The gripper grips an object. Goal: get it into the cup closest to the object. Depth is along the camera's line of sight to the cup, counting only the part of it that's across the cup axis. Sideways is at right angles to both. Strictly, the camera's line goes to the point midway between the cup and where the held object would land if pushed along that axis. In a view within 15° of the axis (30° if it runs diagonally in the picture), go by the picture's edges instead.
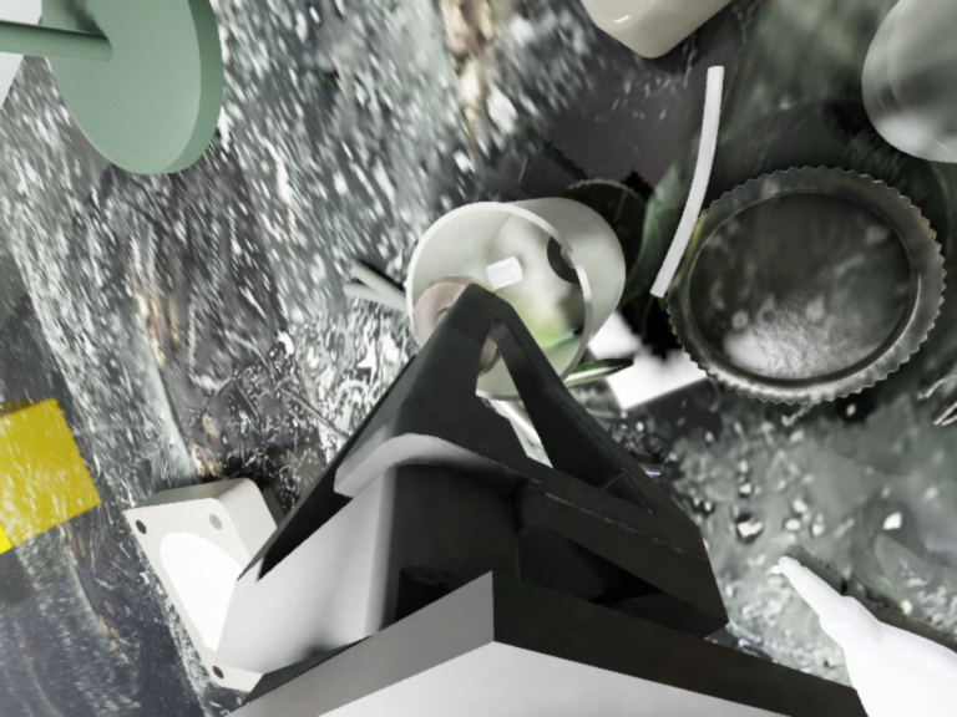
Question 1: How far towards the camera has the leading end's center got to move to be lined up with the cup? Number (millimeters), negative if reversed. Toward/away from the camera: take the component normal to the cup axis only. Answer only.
8.6
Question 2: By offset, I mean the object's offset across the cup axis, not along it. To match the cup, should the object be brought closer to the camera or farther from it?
Closer
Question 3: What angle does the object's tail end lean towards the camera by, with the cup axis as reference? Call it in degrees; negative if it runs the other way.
-1
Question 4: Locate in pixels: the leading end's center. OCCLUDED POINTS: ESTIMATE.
[463, 325]
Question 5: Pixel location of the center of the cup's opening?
[492, 307]
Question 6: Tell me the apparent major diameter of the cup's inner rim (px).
191 px
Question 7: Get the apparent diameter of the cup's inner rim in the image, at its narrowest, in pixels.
167 px
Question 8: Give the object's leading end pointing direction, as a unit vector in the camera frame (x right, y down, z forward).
[0.47, -0.31, 0.83]
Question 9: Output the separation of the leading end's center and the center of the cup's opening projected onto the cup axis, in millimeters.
5.1 mm
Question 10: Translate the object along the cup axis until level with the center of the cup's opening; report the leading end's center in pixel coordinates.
[471, 320]
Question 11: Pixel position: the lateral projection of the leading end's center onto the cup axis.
[484, 311]
